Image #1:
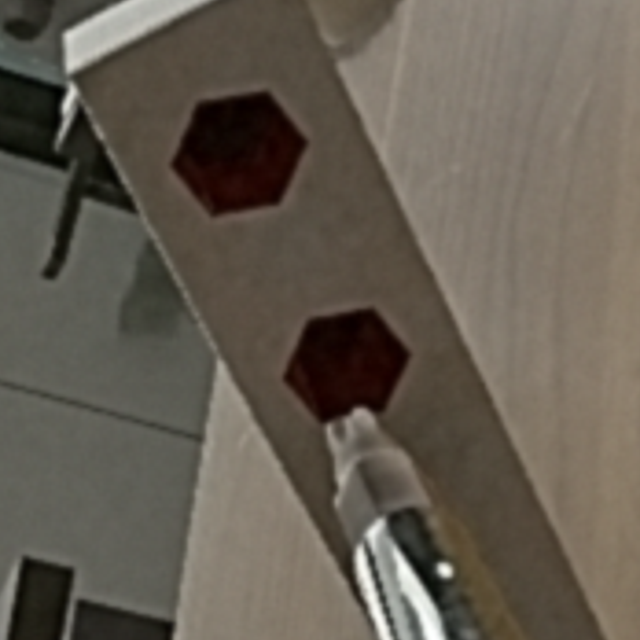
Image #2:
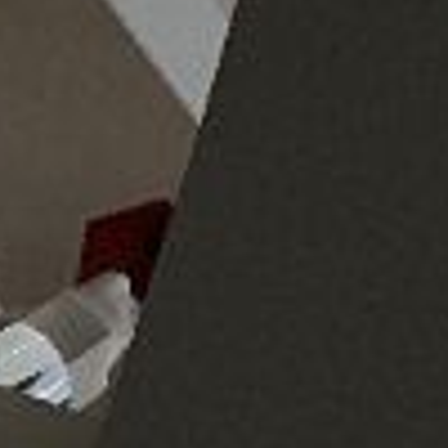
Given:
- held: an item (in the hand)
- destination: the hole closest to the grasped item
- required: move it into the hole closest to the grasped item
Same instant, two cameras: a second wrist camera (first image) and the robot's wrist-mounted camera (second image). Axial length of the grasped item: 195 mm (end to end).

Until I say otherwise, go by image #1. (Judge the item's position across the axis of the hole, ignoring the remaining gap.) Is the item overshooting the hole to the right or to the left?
left
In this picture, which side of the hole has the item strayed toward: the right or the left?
It has strayed toward the left.
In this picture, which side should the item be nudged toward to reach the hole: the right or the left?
It should be nudged toward the right.
